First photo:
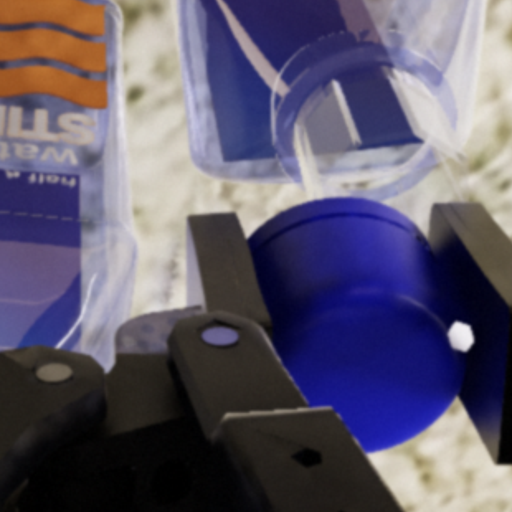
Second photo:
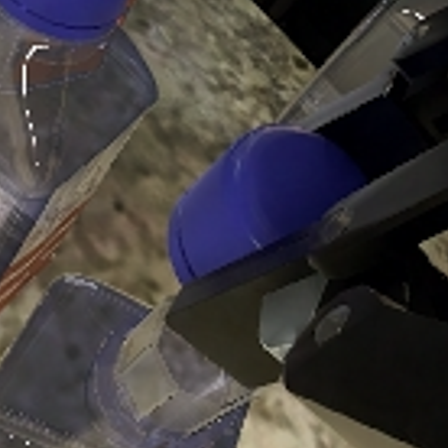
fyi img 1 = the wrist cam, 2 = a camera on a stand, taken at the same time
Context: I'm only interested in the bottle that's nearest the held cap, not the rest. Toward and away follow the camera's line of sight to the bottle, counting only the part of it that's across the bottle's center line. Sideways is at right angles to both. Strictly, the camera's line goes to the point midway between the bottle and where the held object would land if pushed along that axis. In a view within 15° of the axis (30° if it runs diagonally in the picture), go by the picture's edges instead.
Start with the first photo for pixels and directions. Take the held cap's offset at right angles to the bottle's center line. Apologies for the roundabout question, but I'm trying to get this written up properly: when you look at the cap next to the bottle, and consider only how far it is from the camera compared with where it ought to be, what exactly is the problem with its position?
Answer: It's too far from the camera

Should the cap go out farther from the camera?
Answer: No

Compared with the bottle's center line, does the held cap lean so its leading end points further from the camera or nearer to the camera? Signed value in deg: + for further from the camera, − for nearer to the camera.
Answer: 2

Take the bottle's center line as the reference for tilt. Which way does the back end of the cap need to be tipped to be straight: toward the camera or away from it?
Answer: The back end needs to be tipped away from the camera.
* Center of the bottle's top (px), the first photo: [392, 197]
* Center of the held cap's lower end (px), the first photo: [330, 284]
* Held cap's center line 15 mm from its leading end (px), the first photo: [348, 348]
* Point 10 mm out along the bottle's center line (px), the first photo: [406, 235]
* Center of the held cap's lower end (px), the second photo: [248, 253]
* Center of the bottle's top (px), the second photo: [216, 345]
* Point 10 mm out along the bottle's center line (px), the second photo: [239, 327]
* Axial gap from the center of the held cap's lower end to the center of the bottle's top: 14.1 mm
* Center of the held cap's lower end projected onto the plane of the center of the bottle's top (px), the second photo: [216, 282]
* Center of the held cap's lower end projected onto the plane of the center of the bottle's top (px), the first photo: [314, 229]
